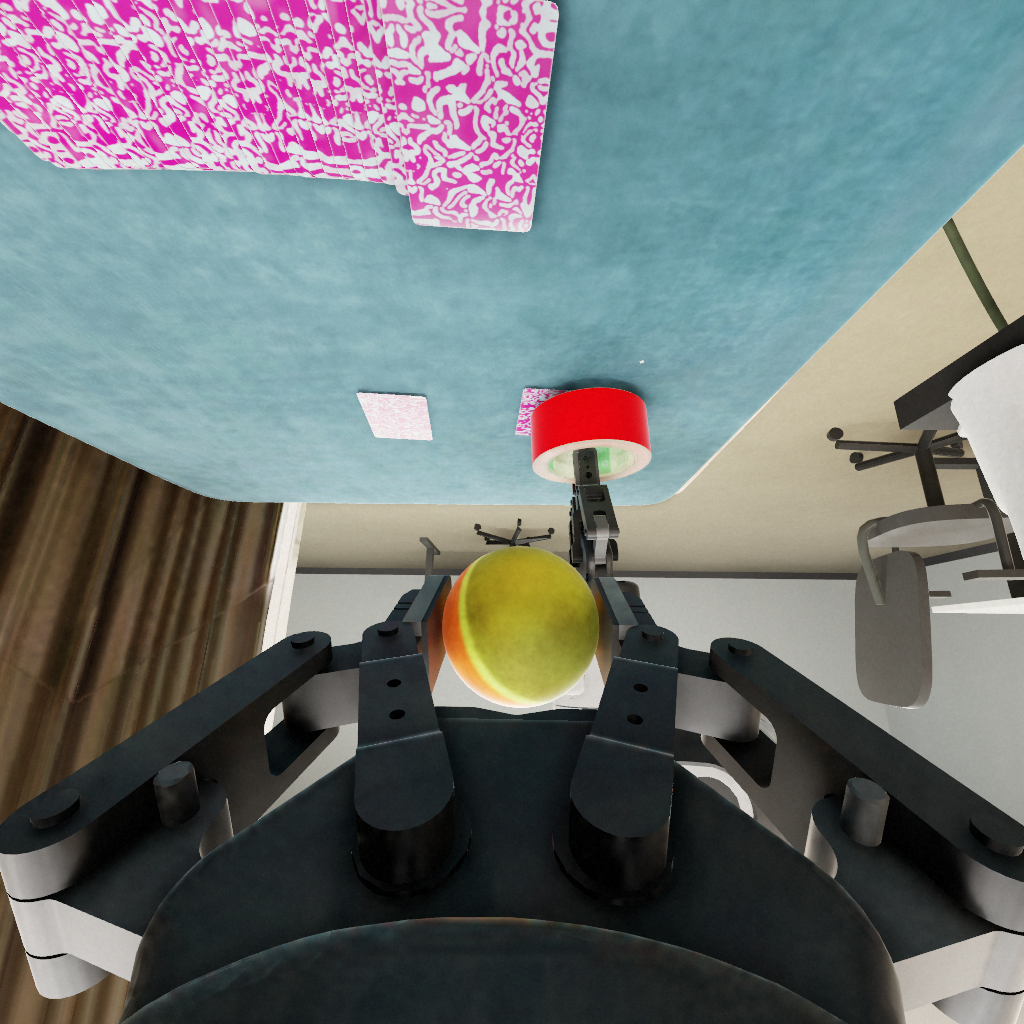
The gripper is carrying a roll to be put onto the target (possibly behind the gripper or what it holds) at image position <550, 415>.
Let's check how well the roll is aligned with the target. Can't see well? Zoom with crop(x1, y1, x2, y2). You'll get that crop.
crop(470, 260, 790, 580)
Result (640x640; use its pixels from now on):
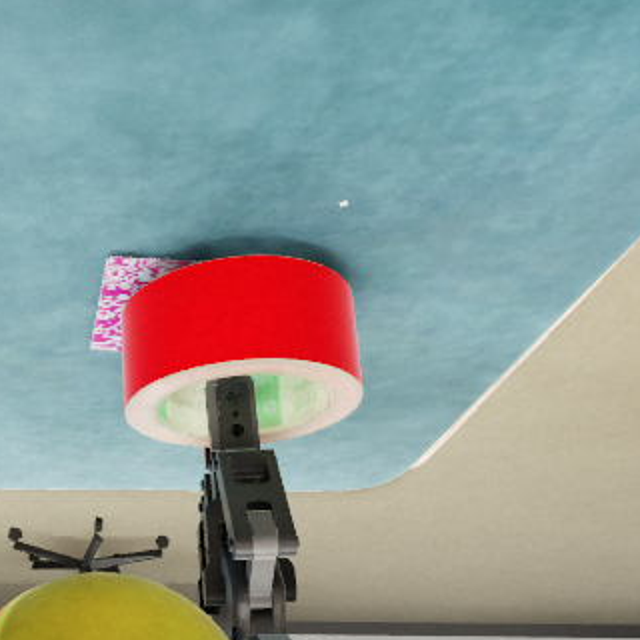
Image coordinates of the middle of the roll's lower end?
(234, 313)
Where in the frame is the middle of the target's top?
(161, 310)
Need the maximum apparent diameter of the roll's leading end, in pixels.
231
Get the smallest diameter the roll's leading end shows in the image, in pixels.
104
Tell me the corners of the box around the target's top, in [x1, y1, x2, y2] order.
[91, 256, 245, 355]
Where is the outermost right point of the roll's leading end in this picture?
(351, 304)
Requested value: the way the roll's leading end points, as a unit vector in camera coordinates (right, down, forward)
[-0.03, -0.96, 0.27]
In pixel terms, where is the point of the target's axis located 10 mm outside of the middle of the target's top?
(161, 330)
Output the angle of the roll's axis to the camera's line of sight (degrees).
64
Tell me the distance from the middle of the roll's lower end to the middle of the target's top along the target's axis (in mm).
7.0
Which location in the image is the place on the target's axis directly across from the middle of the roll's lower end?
(161, 324)
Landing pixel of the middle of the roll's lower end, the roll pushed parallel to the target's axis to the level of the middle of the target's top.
(234, 299)
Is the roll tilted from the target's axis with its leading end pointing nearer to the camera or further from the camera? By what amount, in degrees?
1° nearer
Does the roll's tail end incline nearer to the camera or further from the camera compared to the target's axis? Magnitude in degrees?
1° further
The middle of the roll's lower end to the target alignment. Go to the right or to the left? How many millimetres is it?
32.4 mm left
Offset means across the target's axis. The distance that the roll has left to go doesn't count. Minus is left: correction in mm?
-32.4 mm
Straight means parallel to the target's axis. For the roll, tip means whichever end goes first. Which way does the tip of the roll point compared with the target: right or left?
Left
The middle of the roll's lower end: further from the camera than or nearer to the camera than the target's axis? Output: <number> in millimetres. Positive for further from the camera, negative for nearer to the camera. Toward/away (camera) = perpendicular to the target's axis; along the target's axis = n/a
-7.5
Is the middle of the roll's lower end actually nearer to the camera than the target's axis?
Yes
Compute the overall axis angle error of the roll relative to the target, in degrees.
3
